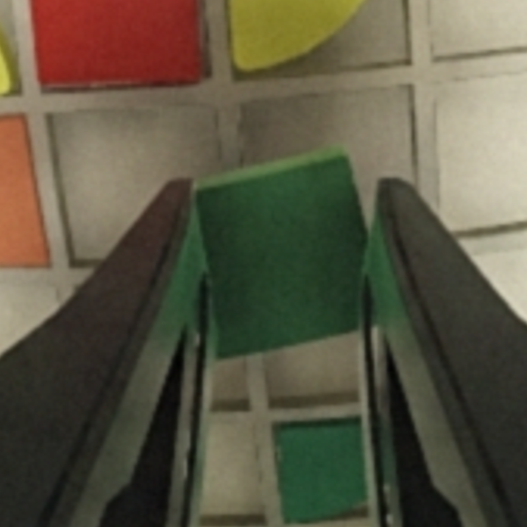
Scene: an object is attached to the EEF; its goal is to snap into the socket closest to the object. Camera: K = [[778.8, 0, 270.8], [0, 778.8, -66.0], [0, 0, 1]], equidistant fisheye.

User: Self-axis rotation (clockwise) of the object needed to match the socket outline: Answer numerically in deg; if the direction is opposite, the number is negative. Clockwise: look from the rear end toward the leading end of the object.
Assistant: 9
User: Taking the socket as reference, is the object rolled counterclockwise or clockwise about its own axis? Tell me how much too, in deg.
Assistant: Counterclockwise, 9°
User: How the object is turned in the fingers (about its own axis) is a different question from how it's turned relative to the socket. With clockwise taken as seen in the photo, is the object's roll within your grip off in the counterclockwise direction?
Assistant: Yes
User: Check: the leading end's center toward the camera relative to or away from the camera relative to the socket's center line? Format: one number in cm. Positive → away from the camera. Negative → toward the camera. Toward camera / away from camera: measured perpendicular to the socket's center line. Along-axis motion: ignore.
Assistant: 0.39
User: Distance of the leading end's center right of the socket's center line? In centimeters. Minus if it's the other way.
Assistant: -0.89
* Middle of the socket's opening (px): (331, 177)
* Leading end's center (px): (274, 250)
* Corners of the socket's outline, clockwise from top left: (235, 101), (412, 85), (420, 245), (252, 261)
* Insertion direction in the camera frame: [0.01, -0.04, 1.00]
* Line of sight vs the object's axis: 25°
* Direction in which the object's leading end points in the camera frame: [0.02, -0.02, 1.00]
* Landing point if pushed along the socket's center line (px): (275, 206)
